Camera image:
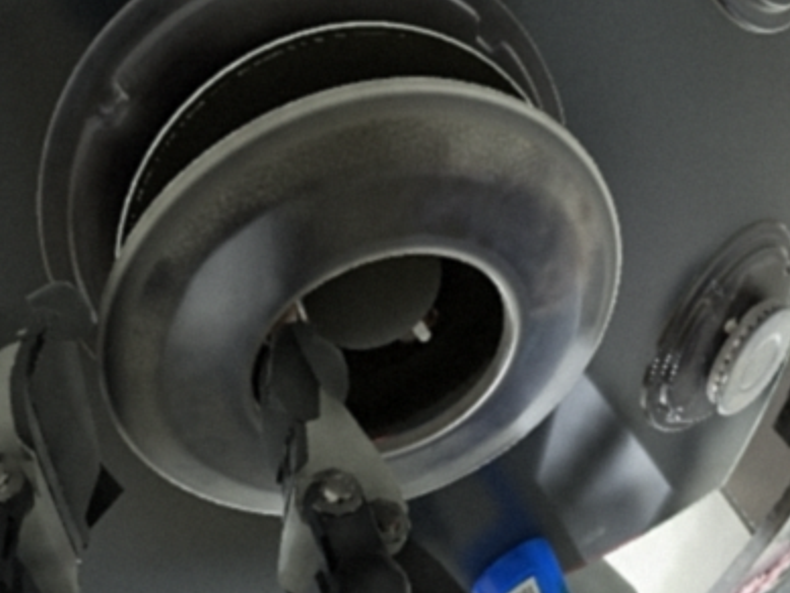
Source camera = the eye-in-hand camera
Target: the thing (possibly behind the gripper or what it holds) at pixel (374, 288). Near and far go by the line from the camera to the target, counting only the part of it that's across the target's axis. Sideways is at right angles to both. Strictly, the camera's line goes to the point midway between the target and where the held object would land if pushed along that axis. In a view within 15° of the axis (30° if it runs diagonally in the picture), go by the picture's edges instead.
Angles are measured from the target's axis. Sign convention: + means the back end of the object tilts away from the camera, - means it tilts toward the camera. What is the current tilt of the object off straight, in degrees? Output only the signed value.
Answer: +4

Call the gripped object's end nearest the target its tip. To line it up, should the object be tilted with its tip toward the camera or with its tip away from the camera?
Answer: Tilt it 4° with its tip away from the camera.

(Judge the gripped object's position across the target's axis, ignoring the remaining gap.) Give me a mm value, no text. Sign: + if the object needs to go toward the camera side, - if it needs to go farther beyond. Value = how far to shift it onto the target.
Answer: 4.5

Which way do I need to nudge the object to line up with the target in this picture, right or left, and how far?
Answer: Right, 7.6 mm

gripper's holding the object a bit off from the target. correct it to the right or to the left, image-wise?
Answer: to the right

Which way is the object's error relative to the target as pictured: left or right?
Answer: Left

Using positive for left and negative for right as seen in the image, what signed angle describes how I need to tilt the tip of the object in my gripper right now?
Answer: 5°
